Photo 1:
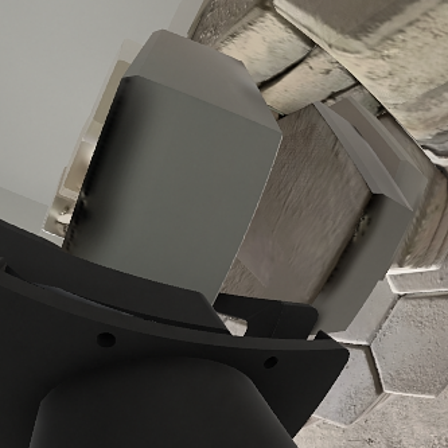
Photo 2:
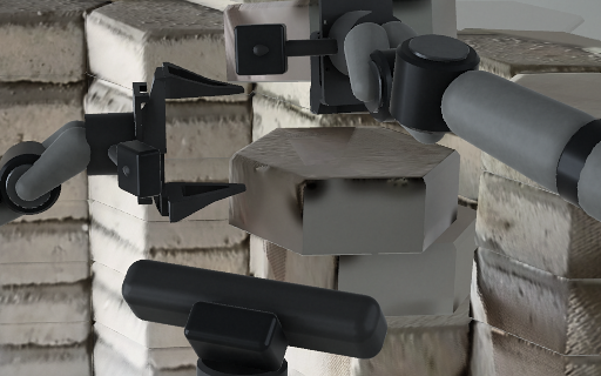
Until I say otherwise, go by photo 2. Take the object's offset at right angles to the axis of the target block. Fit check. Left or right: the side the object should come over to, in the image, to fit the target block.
Right
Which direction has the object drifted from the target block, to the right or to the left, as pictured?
It has drifted to the left.
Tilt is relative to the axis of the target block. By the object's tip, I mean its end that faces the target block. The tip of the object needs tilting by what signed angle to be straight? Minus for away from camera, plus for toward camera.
-10.5°
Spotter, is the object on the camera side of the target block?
Yes
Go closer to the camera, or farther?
Farther.
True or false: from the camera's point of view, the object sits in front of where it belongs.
True
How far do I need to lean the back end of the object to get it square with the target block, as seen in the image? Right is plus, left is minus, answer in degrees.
5.1°
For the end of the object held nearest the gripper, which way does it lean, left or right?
left
